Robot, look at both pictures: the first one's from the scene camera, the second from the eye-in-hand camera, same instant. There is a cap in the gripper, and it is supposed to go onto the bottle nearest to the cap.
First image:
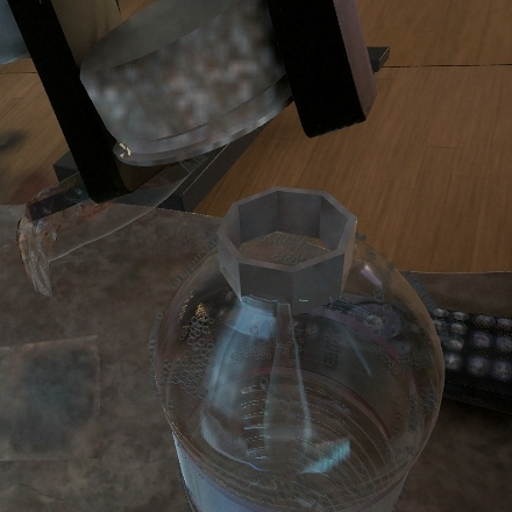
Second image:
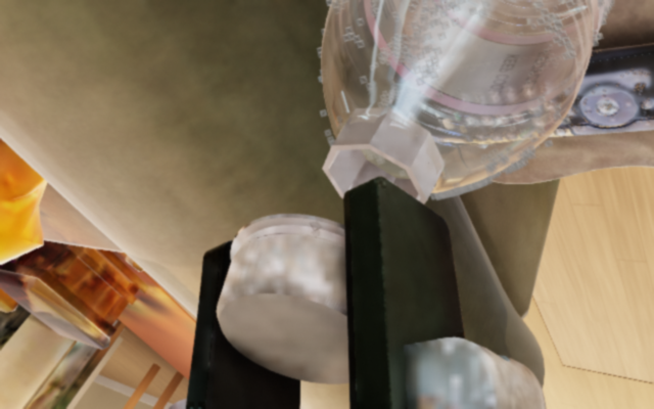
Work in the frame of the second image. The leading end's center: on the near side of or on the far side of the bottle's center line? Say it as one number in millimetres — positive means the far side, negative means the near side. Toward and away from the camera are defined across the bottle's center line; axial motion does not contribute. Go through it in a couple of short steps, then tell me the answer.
The second image: leading end at (315, 271), bottle at (373, 183)
The first image: leading end at (205, 107), bottle at (283, 225)
Let g be the gap along the axis, d the offset away from the second image's camera, and s the offset to the right in the second image
s ≈ -1.3 mm
In the second image it looks 18.2 mm out along the axis: 0.83 g + 0.56 d = 18.2
In the first image it looks -10.8 mm across the axis (right is positive): 0.87 d - 0.49 s = -10.8
Solving: g = 30.8 mm, d = -13.1 mm
Answer: -13.1
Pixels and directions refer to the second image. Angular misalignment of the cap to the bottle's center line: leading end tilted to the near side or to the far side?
far side
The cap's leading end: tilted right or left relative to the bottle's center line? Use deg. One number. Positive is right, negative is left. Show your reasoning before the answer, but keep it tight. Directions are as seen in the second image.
Leading end at (315, 271)
10 mm back along its center line: (300, 320)
If it were straight, that would be at (287, 319)
The difference has a component of 11.1 px right
At about 6.1 px/mm, that's 11.1 / 6.1 = 1.8 mm
Its tail end leans asin(1.8 / 10) = 10° that way, so its leading end points left
Answer: -10
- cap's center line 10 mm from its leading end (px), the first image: (181, 44)
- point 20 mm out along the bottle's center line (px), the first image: (283, 134)
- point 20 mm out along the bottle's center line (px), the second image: (332, 255)
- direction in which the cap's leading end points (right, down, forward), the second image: [0.24, -0.72, 0.65]
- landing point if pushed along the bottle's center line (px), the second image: (386, 148)
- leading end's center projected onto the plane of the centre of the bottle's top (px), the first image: (221, 254)
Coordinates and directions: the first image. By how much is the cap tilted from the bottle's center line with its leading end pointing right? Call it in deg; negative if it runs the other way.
14
